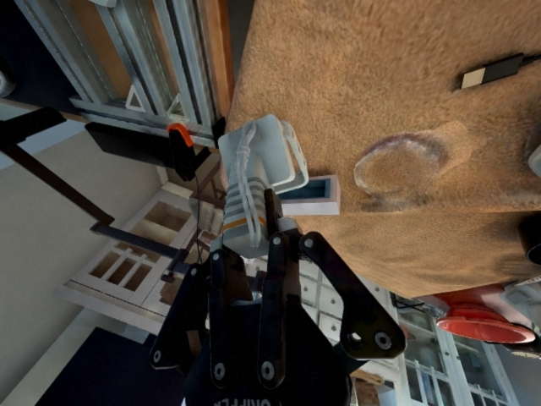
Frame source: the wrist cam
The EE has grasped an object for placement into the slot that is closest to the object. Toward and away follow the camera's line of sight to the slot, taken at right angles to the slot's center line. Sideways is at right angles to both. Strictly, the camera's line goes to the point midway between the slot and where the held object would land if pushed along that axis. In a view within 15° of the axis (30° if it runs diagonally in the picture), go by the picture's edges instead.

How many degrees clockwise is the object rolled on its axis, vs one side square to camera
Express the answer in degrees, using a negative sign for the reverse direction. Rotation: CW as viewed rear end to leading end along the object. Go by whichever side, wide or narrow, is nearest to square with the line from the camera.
21
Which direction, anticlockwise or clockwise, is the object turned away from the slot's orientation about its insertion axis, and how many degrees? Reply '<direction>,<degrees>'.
anticlockwise,13
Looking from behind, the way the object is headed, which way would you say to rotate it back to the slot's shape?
Clockwise.
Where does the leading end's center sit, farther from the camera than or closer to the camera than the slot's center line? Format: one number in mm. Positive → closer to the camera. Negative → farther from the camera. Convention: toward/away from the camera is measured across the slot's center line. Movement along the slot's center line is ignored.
0.7
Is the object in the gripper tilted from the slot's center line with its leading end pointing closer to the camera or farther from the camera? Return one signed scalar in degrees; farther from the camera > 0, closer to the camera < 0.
-7
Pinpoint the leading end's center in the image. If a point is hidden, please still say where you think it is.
[281, 185]
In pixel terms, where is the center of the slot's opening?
[296, 190]
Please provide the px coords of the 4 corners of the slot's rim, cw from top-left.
[273, 184], [325, 179], [324, 196], [270, 199]
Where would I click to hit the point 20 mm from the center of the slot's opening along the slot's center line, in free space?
[292, 182]
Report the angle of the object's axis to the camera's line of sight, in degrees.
47 degrees
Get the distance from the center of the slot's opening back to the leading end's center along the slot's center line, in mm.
26.1 mm
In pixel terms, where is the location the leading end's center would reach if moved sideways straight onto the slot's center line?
[291, 179]
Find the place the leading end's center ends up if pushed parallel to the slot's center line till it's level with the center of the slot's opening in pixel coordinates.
[288, 195]
